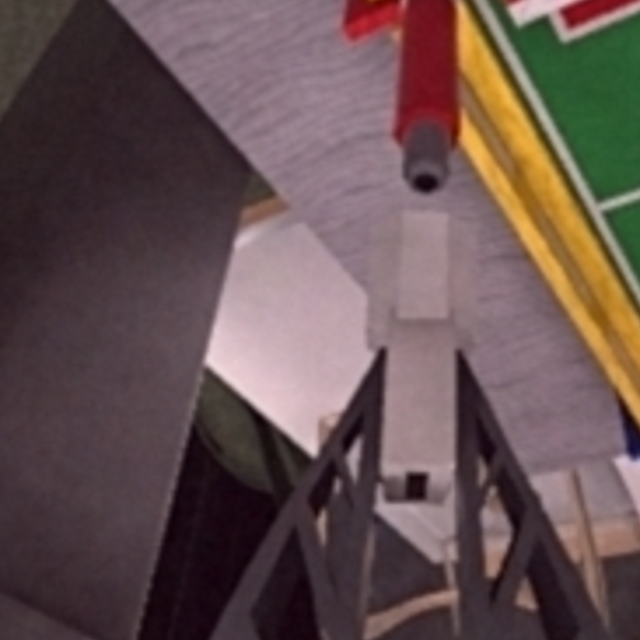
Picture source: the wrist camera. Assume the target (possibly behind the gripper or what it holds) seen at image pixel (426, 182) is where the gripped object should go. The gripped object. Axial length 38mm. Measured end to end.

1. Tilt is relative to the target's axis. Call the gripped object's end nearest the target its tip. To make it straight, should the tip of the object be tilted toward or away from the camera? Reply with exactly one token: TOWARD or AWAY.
AWAY

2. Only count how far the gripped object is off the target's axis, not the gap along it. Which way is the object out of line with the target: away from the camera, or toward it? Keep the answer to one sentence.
It is out of line toward the camera.
